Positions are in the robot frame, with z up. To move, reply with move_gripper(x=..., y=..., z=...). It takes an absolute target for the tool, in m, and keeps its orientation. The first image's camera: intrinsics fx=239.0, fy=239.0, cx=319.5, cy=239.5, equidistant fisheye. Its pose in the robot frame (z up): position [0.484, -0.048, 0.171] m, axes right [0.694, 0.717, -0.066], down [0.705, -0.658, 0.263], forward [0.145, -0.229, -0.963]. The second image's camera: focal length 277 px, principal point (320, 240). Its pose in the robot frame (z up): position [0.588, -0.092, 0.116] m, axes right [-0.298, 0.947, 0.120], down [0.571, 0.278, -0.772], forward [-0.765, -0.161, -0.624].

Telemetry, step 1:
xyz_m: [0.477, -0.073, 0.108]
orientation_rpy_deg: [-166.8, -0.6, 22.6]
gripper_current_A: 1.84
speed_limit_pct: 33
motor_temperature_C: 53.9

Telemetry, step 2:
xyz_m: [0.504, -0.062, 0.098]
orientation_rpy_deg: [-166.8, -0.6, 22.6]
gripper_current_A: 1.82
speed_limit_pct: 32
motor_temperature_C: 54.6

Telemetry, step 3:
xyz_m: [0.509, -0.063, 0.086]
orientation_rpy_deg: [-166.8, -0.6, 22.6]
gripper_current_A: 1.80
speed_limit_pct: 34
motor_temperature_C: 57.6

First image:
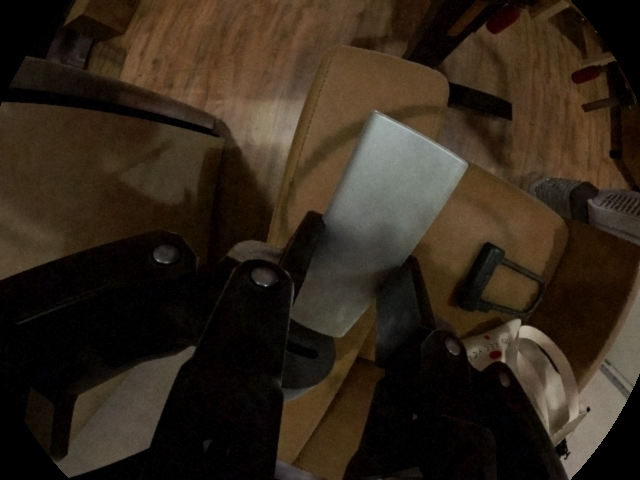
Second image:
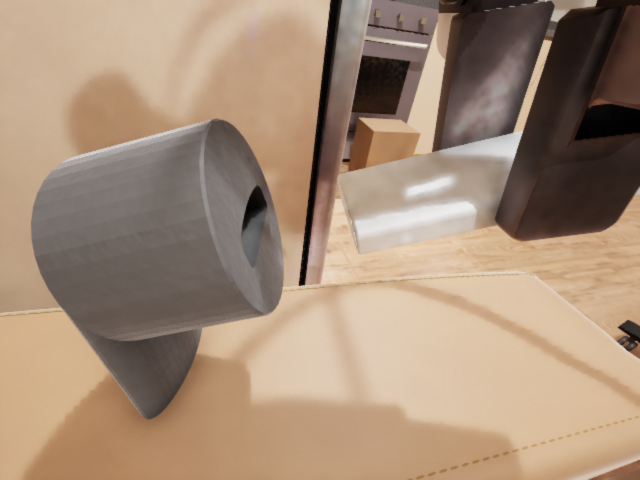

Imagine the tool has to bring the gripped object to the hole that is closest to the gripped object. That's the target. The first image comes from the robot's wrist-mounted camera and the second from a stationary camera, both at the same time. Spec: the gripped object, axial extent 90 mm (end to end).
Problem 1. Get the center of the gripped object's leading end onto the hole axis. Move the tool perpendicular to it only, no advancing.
move_gripper(x=0.507, y=-0.064, z=0.087)
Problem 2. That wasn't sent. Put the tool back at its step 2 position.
move_gripper(x=0.504, y=-0.062, z=0.098)
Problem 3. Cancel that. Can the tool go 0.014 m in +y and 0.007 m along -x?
move_gripper(x=0.502, y=-0.049, z=0.086)
